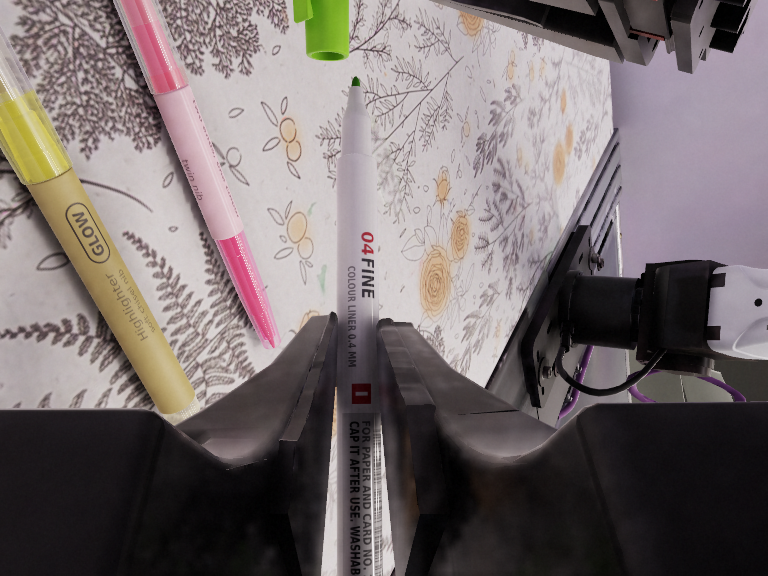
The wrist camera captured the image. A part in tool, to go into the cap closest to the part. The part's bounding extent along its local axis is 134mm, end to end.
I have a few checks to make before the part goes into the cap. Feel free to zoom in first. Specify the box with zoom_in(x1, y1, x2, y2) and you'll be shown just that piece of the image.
zoom_in(290, 30, 460, 200)
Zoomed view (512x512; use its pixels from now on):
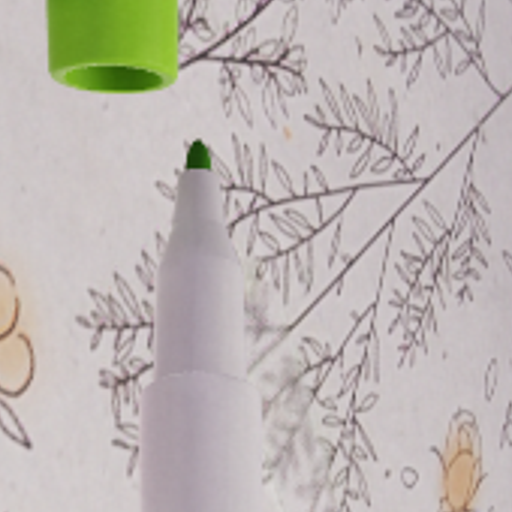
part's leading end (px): [198, 140]
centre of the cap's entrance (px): [113, 77]
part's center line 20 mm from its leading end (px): [199, 356]
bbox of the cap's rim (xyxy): [64, 65, 161, 89]
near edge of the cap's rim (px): [112, 65]
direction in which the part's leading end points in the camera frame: [-0.02, -0.98, 0.20]
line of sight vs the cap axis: 77°
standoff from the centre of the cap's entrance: 5.2 mm
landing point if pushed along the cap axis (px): [197, 78]
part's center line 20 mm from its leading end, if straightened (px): [199, 375]

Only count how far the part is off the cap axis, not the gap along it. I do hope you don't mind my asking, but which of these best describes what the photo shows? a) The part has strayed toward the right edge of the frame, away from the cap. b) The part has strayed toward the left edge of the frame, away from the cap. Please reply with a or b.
a

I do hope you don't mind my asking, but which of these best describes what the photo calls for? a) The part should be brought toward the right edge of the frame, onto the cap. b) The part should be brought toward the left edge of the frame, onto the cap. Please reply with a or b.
b

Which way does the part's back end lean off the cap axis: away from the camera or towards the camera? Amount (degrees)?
19° towards

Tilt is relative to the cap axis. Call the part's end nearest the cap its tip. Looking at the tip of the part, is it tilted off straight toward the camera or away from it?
Away

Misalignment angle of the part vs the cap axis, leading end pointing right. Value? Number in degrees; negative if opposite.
0
